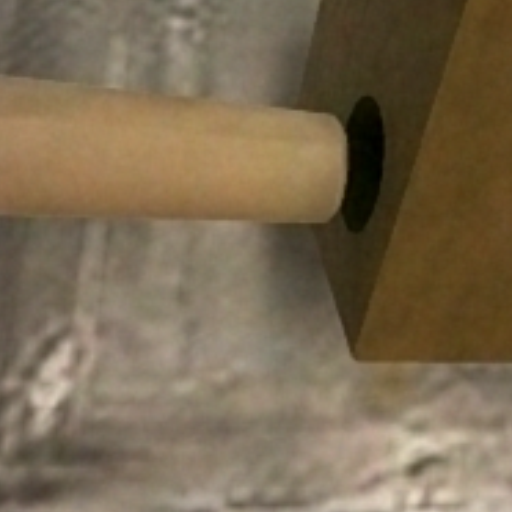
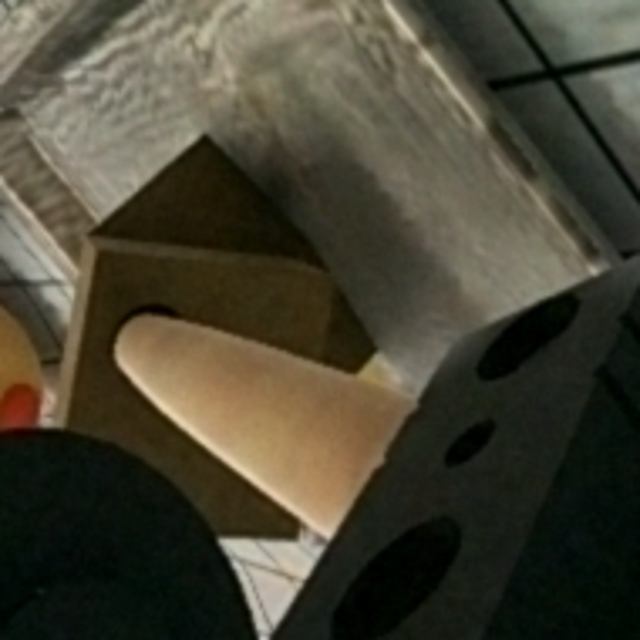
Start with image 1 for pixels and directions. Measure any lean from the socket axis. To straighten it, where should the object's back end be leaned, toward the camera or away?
It should be leaned toward the camera.
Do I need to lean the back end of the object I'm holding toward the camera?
Yes.
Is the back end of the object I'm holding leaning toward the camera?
No.
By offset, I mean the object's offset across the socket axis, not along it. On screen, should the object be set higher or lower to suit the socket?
higher
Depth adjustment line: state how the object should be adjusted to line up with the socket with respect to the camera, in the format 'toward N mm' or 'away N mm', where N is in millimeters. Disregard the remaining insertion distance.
away 1.4 mm
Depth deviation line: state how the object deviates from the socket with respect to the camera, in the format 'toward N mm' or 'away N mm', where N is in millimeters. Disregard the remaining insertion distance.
toward 1.4 mm
